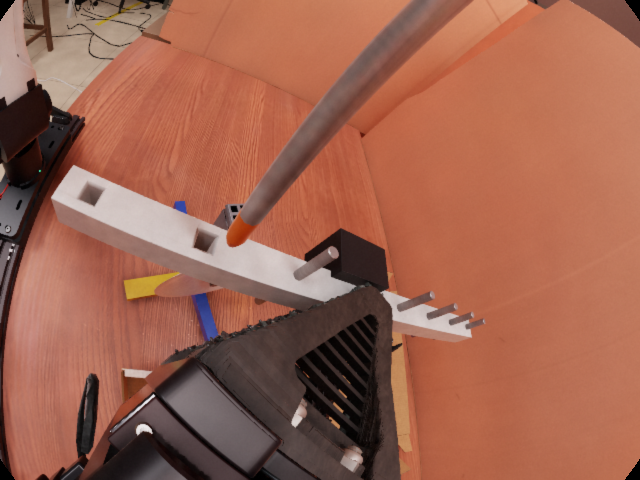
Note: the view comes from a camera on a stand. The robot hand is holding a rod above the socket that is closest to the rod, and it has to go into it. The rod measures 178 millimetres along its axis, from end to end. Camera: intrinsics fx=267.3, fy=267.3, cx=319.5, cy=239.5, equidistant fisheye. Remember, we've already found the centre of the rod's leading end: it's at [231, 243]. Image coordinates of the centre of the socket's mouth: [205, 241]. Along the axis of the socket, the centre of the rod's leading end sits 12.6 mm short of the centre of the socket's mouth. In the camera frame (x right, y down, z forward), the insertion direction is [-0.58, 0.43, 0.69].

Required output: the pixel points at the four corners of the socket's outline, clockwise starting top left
[198, 229], [217, 236], [212, 253], [193, 246]
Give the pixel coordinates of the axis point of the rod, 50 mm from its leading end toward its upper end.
[354, 87]
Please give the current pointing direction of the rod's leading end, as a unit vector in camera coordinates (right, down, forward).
[-0.57, 0.45, 0.69]
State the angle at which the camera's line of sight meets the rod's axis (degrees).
33°
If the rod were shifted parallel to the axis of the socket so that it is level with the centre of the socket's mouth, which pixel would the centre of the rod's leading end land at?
[218, 260]
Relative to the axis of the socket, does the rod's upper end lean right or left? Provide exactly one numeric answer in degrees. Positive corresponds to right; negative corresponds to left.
-1
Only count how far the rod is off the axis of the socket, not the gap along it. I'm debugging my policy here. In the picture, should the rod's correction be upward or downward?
Upward
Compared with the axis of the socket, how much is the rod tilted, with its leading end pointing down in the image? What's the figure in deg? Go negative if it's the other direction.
1
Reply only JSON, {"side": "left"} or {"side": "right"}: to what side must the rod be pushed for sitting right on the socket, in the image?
{"side": "left"}
